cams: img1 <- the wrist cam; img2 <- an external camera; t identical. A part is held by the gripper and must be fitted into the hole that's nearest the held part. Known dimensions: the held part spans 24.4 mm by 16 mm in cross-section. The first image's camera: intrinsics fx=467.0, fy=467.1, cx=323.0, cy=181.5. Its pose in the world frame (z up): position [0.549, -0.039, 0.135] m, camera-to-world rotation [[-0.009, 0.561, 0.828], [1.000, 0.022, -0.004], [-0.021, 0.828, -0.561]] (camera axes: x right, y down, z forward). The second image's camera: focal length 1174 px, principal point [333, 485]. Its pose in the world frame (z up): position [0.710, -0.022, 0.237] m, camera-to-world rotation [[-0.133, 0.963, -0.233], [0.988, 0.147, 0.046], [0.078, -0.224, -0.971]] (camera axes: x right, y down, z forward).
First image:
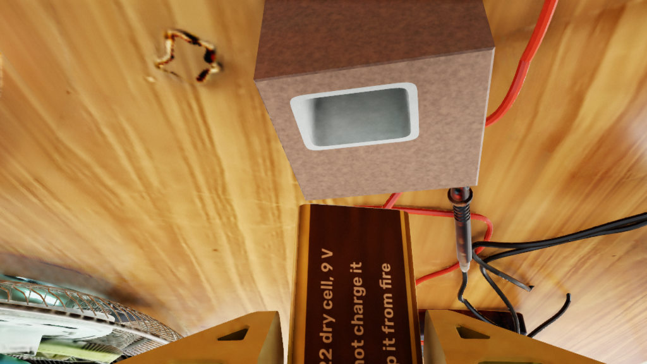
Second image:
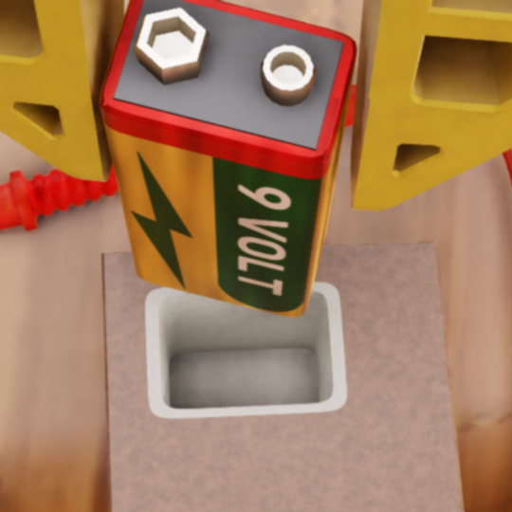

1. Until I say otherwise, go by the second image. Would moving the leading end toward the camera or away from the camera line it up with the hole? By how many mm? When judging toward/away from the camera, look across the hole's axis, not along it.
toward, 2.8 mm

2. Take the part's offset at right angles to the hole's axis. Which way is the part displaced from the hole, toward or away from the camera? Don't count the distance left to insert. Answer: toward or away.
away

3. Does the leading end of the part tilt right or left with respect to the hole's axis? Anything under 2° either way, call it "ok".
ok

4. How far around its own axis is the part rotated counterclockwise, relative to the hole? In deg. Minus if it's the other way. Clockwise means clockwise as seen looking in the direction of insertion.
-17

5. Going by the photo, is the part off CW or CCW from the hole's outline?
It's off 17° CW.

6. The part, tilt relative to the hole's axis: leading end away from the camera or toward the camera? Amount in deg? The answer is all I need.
away, 1°

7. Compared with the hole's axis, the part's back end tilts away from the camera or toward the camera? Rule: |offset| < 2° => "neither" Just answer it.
neither

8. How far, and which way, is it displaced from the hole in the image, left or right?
2.1 mm left

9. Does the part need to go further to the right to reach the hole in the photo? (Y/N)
Y

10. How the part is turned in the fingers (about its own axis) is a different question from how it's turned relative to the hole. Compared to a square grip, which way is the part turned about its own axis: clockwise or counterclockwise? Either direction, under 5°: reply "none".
clockwise
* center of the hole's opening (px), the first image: [356, 119]
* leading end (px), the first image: [349, 221]
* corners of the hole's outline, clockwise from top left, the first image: [296, 100], [408, 86], [411, 137], [313, 147]
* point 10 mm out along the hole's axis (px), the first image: [357, 148]
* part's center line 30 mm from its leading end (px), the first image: [351, 359]
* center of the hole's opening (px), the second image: [245, 348]
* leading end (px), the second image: [232, 250]
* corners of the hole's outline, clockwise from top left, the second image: [157, 295], [326, 289], [334, 402], [162, 410]
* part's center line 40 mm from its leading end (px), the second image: [230, 97]
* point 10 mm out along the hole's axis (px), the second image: [246, 327]
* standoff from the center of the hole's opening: 33.3 mm
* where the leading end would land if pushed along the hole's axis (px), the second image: [233, 333]
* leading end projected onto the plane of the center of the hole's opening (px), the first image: [348, 113]

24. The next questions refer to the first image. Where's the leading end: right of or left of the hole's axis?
left

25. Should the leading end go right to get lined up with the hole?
yes
